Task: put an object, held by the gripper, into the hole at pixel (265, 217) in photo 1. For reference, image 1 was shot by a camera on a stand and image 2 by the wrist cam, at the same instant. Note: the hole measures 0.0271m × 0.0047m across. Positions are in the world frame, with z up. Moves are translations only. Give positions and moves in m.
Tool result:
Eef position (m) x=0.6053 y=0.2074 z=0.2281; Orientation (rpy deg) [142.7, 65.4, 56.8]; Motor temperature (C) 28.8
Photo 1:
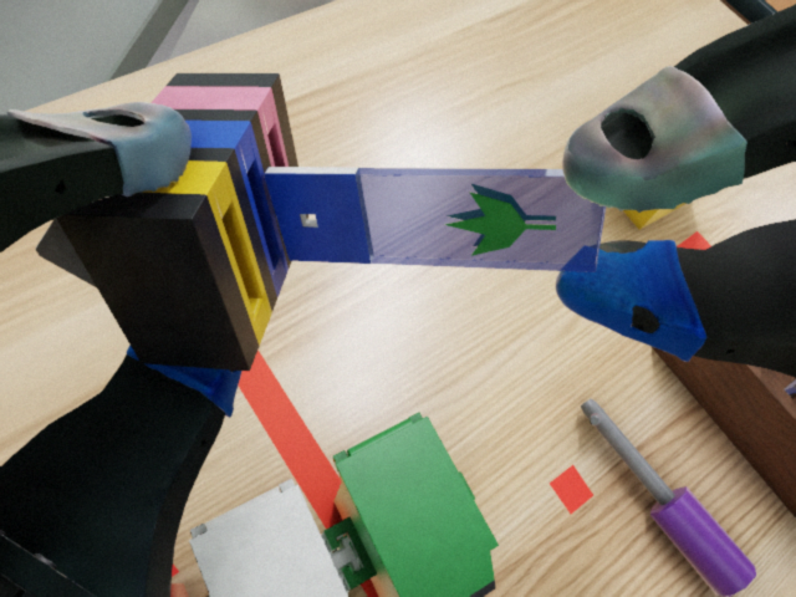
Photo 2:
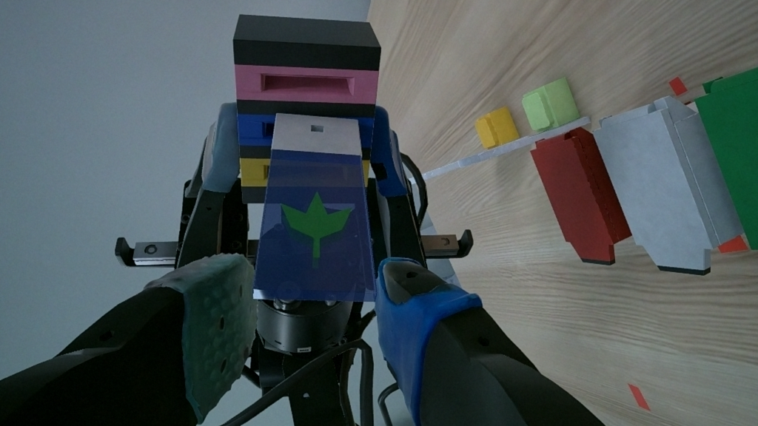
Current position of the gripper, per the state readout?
x=0.6053 y=0.2074 z=0.2281
